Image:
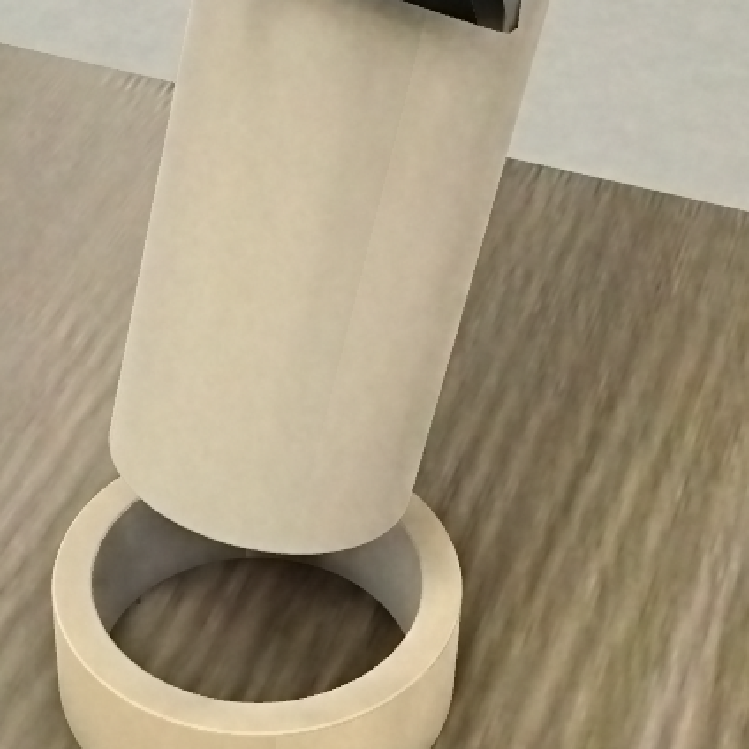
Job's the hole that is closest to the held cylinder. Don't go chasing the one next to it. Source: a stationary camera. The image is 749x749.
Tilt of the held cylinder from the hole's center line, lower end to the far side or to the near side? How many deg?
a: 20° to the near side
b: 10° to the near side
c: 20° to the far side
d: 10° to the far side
b
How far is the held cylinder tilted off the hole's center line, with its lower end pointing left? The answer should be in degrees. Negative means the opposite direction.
11
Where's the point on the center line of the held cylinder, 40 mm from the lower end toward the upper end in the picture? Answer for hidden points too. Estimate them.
(351, 76)
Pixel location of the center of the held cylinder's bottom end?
(260, 463)
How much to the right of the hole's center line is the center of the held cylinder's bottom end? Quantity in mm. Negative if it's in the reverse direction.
0
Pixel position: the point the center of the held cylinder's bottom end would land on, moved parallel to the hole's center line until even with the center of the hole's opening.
(259, 574)
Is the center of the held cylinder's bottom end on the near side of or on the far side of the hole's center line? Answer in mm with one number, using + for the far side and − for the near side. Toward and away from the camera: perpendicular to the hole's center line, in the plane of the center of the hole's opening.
0
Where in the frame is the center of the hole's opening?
(257, 575)
